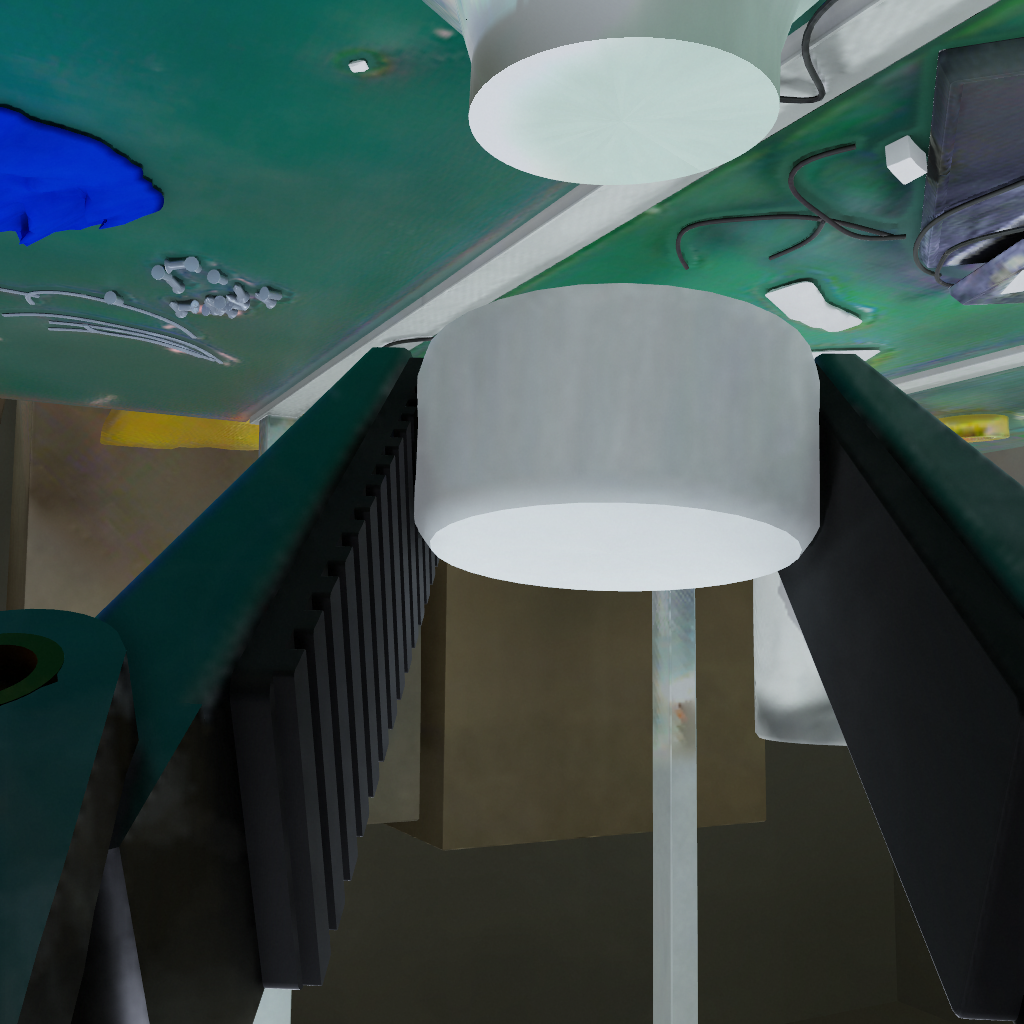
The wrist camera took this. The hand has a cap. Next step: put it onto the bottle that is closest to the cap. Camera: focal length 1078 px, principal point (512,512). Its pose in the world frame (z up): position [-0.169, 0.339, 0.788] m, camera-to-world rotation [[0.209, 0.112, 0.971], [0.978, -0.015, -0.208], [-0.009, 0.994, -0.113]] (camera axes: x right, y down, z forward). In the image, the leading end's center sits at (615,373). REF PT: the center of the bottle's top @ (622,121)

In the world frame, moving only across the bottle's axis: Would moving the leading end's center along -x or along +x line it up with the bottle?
+x

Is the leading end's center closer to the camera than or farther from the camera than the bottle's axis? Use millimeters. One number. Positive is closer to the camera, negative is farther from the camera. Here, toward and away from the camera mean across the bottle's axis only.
3.7

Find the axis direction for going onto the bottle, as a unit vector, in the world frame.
[0.00, 0.00, -1.00]

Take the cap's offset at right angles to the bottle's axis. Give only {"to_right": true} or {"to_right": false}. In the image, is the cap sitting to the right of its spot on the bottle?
{"to_right": false}

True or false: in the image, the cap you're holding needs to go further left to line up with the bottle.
False

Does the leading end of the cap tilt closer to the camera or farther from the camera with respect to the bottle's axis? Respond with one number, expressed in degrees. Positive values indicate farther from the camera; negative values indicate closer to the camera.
9

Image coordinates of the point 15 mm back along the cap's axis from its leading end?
(613,531)

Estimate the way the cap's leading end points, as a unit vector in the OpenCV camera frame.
[0.04, -0.96, 0.27]

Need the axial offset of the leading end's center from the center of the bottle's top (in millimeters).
26.1 mm

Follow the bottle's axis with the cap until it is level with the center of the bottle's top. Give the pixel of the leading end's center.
(614,103)

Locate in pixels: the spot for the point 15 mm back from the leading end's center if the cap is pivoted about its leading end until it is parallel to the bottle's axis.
(615,536)
